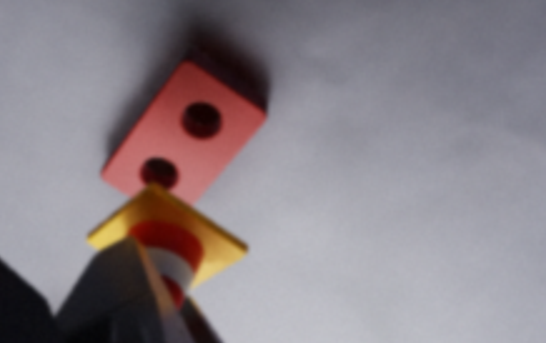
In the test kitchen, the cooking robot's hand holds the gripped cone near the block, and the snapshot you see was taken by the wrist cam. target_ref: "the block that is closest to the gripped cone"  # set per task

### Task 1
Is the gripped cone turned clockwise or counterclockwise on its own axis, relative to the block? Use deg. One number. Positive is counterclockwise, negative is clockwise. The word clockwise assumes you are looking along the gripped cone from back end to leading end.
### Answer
-7

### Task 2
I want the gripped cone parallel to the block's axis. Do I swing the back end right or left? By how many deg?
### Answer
0 degrees

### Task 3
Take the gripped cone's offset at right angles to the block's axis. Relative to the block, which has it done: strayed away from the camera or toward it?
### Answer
away

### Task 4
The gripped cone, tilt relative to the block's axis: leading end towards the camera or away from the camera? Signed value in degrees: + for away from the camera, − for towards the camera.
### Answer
-14

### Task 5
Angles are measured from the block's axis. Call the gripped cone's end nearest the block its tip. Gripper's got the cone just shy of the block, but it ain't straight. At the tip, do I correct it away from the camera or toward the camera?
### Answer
Away

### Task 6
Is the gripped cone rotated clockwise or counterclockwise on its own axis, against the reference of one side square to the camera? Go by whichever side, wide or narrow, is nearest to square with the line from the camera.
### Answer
Clockwise

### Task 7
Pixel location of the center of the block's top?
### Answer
[179, 148]

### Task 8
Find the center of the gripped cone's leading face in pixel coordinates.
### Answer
[166, 239]

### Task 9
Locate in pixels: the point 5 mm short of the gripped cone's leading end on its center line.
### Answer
[162, 255]

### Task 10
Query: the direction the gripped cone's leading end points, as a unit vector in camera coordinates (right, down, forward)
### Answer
[0.21, -0.80, 0.57]

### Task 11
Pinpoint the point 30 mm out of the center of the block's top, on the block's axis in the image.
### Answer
[159, 216]

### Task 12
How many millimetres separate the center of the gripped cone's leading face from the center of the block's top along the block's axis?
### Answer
29 mm

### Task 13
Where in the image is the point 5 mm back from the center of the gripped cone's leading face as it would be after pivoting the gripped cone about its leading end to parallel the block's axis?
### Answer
[163, 252]

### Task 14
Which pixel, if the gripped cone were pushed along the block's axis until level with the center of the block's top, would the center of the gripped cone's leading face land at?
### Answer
[185, 171]

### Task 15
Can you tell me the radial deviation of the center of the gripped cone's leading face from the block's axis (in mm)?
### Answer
7
